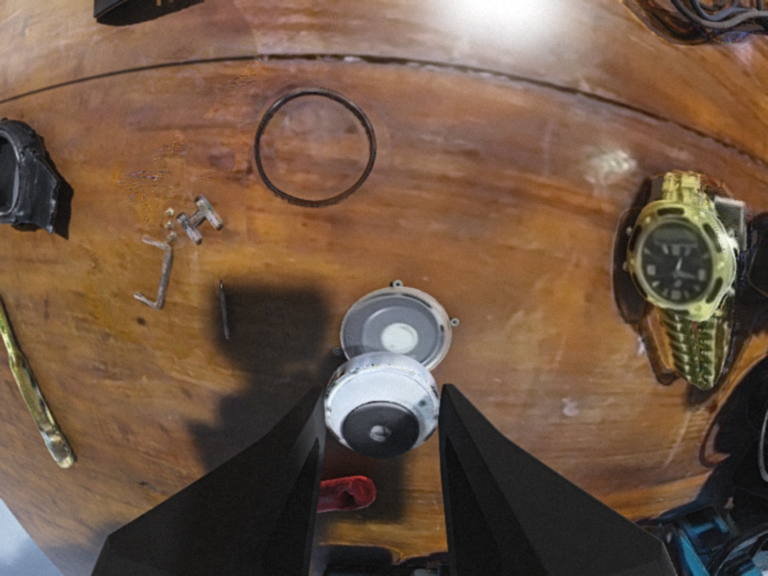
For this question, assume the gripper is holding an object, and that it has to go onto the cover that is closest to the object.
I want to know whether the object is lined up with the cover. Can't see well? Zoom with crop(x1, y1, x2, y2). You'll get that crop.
crop(250, 260, 520, 530)
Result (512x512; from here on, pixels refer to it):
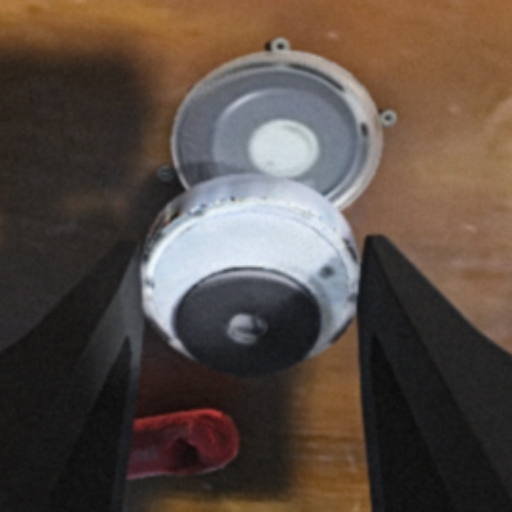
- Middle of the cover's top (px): (281, 154)
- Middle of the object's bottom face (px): (250, 266)
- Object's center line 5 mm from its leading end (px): (250, 284)
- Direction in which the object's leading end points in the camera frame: [0.00, -0.34, 0.94]
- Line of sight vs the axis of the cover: 30 degrees
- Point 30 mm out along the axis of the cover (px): (284, 244)
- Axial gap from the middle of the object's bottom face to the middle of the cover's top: 32.6 mm
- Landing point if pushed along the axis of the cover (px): (254, 165)

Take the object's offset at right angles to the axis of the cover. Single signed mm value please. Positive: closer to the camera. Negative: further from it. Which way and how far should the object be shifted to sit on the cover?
2.6

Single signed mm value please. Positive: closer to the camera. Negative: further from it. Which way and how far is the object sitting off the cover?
-2.6

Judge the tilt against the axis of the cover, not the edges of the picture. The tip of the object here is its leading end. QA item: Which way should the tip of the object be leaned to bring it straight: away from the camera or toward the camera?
The tip should be leaned 2° toward the camera.

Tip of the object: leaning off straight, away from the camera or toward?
Away
